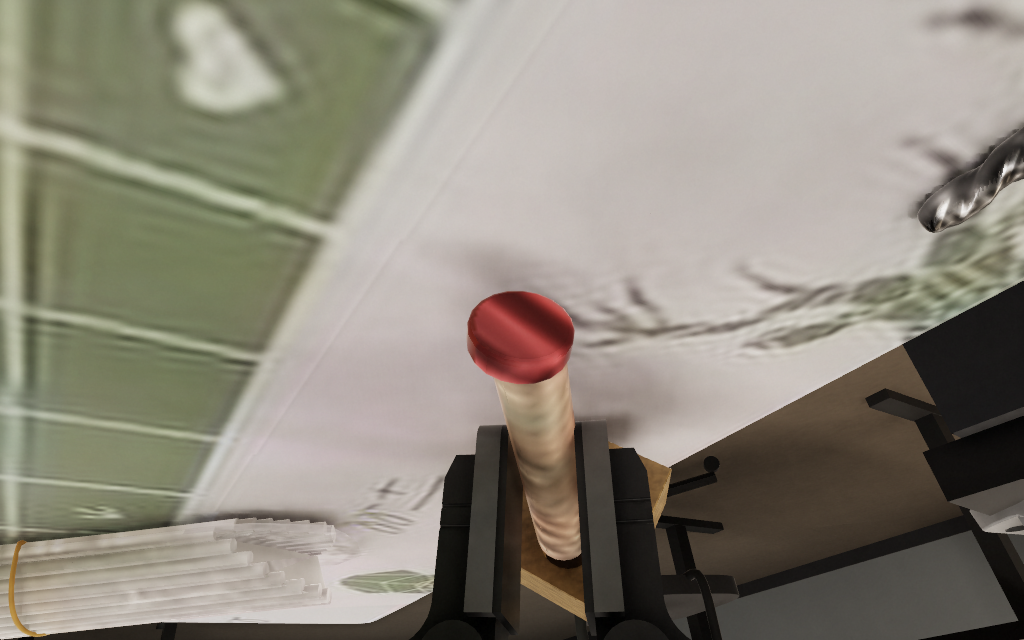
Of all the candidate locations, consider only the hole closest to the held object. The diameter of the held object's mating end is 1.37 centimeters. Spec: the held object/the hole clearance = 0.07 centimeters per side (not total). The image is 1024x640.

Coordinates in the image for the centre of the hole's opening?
(567, 539)
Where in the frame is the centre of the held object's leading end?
(563, 535)
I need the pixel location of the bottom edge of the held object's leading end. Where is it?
(564, 561)
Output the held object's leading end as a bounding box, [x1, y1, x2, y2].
[537, 511, 589, 561]
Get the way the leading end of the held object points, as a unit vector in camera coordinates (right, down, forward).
[0.15, 0.69, 0.71]
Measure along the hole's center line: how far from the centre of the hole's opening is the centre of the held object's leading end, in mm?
Unclear when looking along the axis: probably 3 to 22 mm. A look from the side would help.
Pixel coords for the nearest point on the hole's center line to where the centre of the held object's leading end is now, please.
(565, 533)
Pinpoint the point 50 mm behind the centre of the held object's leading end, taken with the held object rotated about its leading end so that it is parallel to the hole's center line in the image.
(543, 467)
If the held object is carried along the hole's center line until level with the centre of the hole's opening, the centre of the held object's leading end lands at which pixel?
(565, 542)
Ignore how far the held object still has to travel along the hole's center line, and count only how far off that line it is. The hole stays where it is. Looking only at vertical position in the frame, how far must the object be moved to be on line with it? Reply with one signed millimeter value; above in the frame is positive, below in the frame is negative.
+0.7 mm
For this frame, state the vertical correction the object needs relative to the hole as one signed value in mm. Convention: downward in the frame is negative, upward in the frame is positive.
+0.7 mm
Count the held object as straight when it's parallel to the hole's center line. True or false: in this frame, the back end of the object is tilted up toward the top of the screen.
True
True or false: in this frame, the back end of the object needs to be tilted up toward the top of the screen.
False
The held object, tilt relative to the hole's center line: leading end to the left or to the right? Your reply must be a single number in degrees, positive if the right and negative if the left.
0
